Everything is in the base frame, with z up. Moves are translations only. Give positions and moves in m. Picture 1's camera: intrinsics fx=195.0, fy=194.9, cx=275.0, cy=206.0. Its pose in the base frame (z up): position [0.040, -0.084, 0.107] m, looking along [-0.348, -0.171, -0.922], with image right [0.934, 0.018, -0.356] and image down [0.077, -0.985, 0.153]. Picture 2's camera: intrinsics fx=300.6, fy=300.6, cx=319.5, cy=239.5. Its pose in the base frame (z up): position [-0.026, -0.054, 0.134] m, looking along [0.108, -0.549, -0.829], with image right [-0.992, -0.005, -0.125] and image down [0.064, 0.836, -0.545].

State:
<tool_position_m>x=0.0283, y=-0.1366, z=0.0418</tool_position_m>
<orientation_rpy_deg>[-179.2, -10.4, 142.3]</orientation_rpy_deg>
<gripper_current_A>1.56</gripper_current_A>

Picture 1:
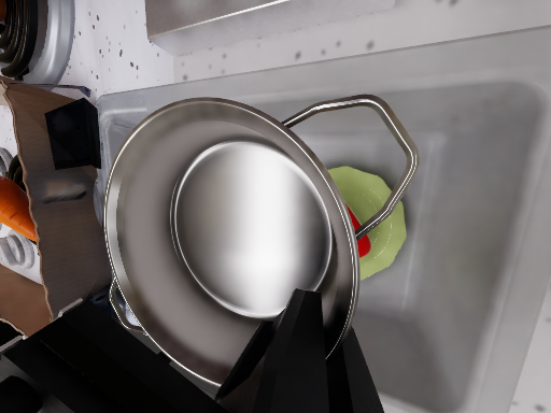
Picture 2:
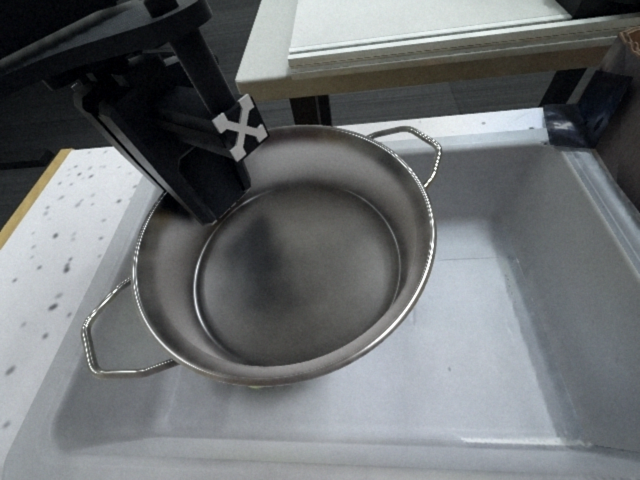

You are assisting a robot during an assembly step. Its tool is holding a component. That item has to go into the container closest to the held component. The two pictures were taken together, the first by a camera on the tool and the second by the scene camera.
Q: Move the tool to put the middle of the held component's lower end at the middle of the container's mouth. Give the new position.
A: x=0.0095, y=-0.1495, z=0.0122
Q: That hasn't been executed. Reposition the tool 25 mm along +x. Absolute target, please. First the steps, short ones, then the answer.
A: Now at x=0.0283, y=-0.1366, z=0.0418
Move by x=0.0250, y=0.0000, z=0.0000
x: 0.0283 + 0.0250 = 0.0533
y: -0.1366 + 0.0000 = -0.1366
z: 0.0418 + 0.0000 = 0.0418
=> x=0.0533, y=-0.1366, z=0.0418
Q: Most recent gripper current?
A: 1.56 A
